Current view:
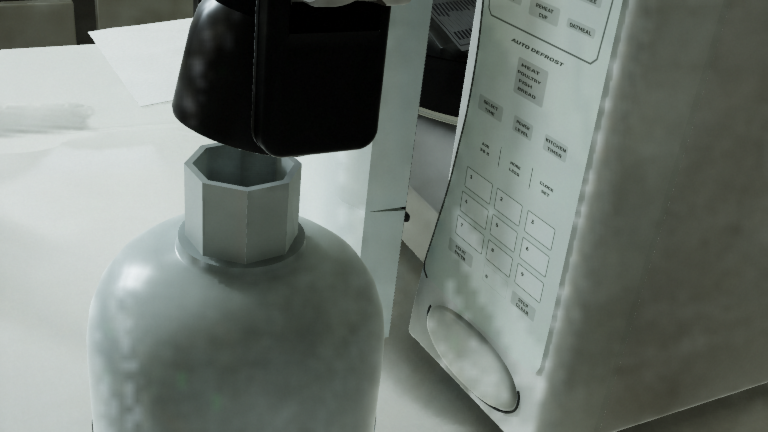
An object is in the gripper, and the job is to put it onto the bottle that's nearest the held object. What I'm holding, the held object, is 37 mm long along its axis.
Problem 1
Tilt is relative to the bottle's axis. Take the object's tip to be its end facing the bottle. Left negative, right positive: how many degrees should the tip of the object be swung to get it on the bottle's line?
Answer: 13.2°
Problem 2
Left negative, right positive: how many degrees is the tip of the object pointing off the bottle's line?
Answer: -13.2°
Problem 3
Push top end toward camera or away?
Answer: toward
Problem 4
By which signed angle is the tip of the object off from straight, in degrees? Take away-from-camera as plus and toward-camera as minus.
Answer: -7.5°
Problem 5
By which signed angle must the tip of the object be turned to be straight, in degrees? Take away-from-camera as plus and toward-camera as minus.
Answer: +7.5°
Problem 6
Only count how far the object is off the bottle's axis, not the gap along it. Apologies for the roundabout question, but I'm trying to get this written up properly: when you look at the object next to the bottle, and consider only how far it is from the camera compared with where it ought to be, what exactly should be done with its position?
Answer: Move it farther from the camera
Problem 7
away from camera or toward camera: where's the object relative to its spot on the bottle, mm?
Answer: toward camera, 3.4 mm
